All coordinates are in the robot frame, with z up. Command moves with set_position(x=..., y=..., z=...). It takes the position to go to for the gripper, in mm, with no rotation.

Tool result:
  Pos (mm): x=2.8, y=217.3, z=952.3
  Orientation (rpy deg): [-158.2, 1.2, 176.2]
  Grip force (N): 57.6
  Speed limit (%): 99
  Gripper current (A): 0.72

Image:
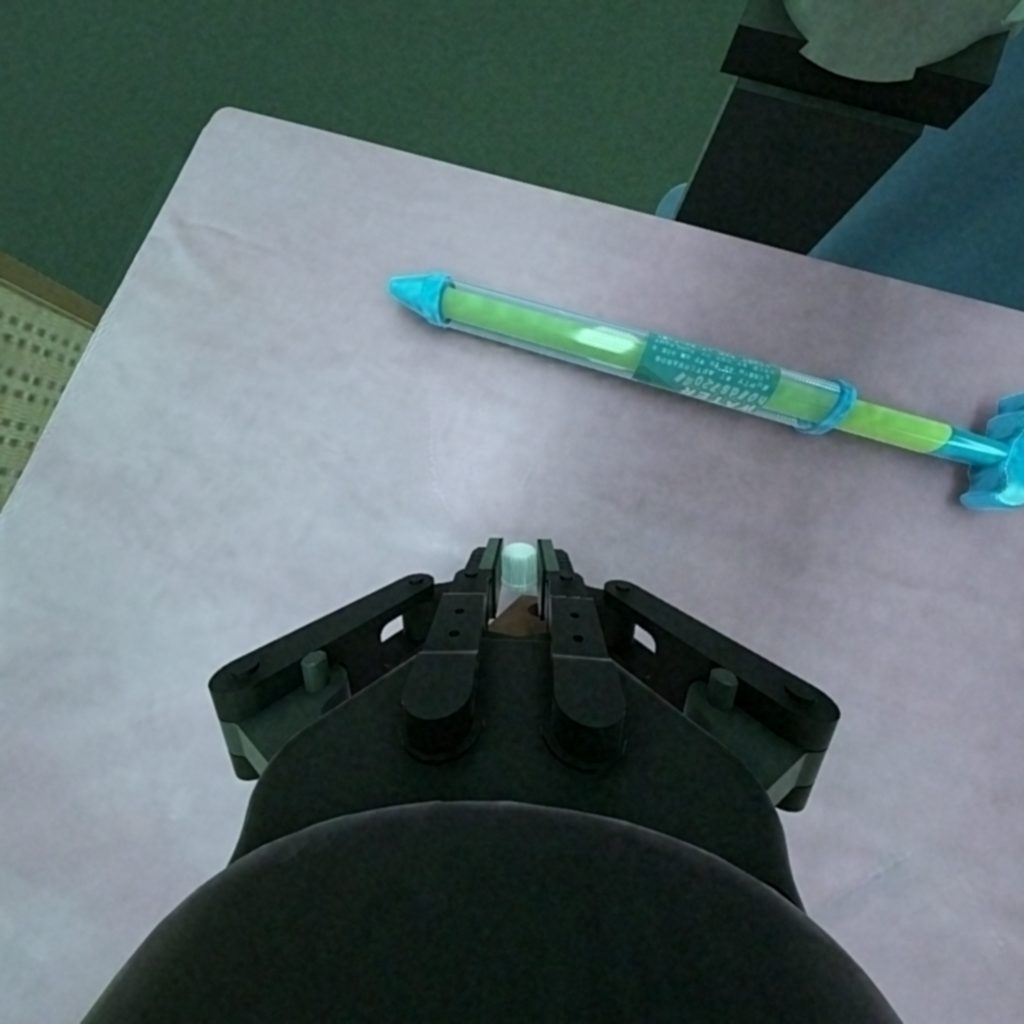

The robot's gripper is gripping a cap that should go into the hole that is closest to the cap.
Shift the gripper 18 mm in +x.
set_position(x=20.8, y=217.3, z=952.3)
